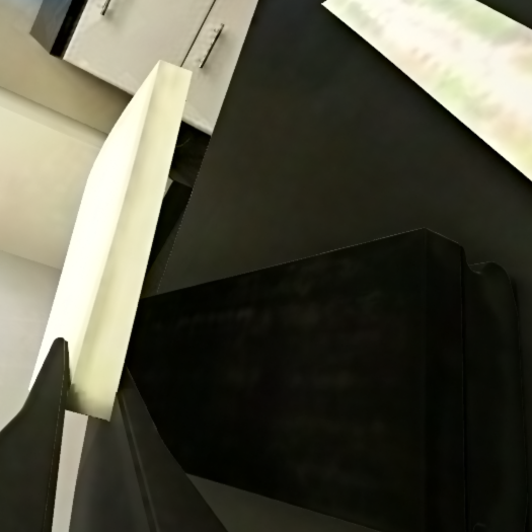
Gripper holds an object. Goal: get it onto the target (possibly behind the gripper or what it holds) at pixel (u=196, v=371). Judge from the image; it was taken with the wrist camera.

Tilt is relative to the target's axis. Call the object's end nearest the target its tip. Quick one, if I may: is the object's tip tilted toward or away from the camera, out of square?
Toward

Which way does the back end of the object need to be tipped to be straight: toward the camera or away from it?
The back end needs to be tipped toward the camera.

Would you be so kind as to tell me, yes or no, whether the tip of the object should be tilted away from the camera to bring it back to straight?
Yes

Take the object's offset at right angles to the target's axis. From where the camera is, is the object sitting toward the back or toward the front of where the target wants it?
back

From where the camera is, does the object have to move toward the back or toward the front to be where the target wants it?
front

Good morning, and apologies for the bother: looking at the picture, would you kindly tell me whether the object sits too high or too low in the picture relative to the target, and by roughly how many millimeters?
Too high, by 21.7 mm
